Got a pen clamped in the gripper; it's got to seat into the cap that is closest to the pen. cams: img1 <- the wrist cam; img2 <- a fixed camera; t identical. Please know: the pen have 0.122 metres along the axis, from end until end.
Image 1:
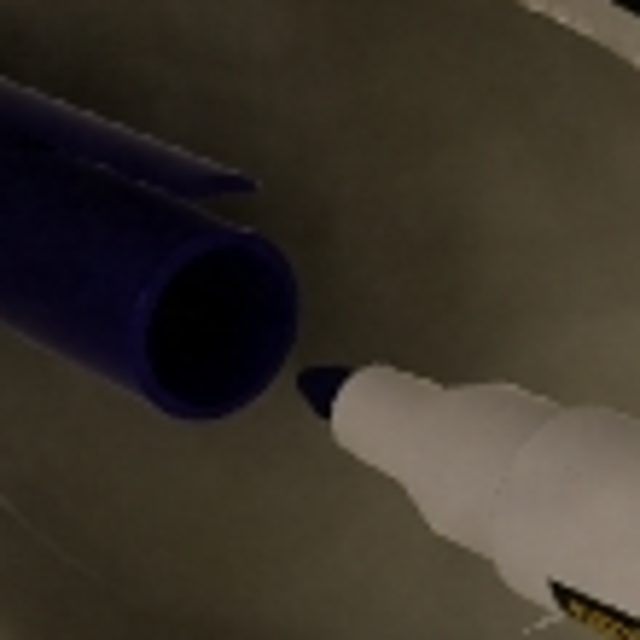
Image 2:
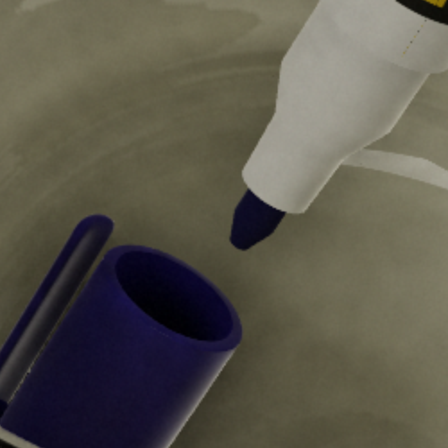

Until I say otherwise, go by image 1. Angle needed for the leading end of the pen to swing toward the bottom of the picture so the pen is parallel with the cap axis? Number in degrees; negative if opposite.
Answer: 0

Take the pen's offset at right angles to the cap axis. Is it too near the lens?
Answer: No

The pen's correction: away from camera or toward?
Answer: Toward the camera.
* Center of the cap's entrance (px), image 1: (219,327)
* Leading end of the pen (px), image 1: (302,377)
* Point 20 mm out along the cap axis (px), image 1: (396,411)
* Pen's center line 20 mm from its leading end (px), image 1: (485,463)
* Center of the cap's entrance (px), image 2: (174,296)
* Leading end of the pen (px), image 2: (236,247)
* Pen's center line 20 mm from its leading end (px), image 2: (339,90)
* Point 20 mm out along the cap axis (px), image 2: (276,141)
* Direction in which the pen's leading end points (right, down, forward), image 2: [-0.48, 0.74, 0.47]
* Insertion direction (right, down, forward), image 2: [-0.48, 0.74, 0.48]
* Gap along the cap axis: 7.6 mm
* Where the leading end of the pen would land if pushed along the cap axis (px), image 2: (197,305)
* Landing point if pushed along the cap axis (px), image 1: (238,346)

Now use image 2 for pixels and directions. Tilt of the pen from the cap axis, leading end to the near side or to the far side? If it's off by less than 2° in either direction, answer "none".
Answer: none
